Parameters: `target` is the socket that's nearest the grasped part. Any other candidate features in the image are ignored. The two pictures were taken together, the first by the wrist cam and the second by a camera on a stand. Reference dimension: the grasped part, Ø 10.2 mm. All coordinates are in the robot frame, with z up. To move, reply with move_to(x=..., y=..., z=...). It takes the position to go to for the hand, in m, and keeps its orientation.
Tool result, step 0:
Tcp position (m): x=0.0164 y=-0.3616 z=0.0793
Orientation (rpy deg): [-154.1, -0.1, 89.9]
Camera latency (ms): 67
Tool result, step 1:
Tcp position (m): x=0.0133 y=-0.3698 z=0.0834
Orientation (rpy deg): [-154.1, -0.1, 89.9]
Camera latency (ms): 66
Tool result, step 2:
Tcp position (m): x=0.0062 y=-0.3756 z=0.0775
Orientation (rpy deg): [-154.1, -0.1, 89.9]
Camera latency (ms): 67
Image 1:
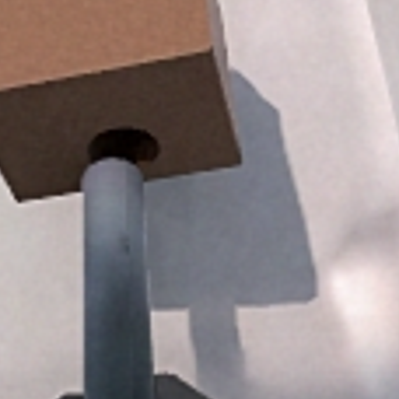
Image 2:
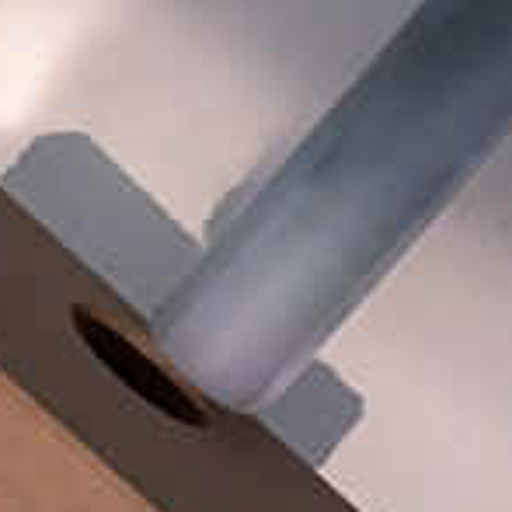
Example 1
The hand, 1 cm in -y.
move_to(x=0.0062, y=-0.3856, z=0.0775)
